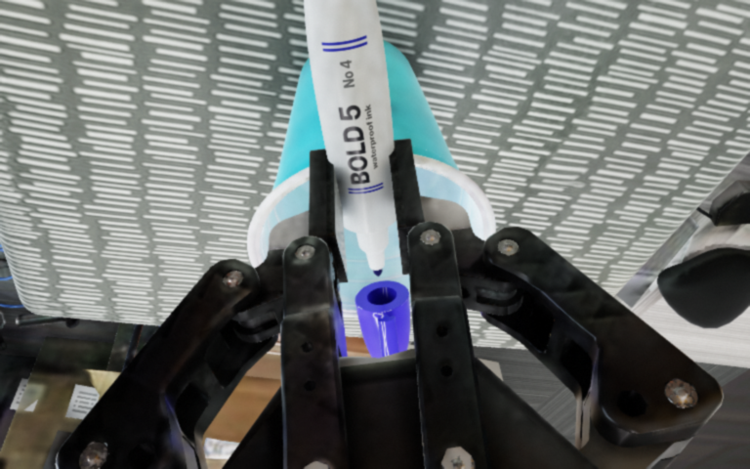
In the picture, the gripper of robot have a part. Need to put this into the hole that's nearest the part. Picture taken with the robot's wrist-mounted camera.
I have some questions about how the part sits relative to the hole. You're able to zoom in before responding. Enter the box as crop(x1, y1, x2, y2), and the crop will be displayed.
crop(320, 210, 430, 320)
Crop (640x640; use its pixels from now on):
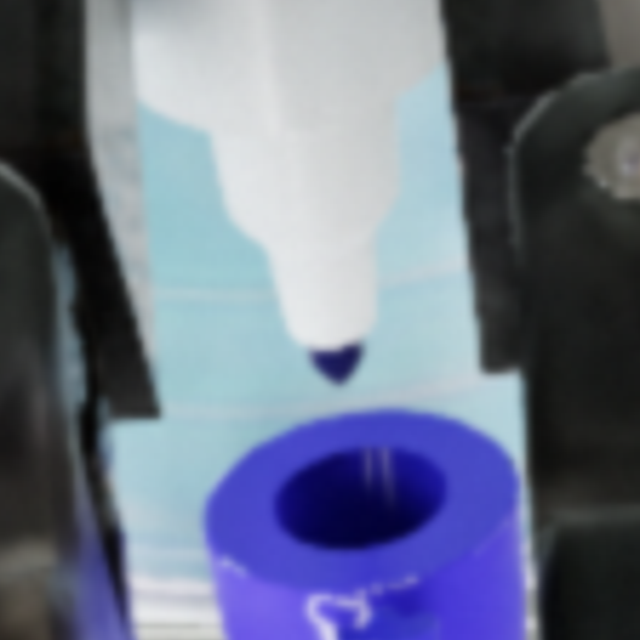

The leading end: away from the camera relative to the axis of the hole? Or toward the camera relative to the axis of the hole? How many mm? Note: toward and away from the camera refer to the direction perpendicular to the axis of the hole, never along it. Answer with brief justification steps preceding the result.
Leading end at [340, 382], hole at [360, 499]
Gap along the axis ≈ 10.2 mm
Pushed straight in, it lands at [352, 472]
Its miss has a component of 27.9 px away from the camera
Scale that way ≈ 11.14 px/mm
Offset = 27.9 / 11.14 = 2.5 mm
Answer: 2.5 mm away

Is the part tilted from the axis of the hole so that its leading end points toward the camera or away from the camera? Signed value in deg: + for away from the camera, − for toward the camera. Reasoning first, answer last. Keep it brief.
If it were straight, the part would be seen about 40° from end-on
It's seen about 33° from end-on
Its rear end leans 40 - 33 = 7° toward the camera, so its leading end points away from the camera
Answer: 7
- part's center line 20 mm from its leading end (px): [315, 214]
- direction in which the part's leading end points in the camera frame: [0.09, 0.60, 0.80]
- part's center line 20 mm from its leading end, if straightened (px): [314, 186]
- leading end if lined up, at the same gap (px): [348, 409]
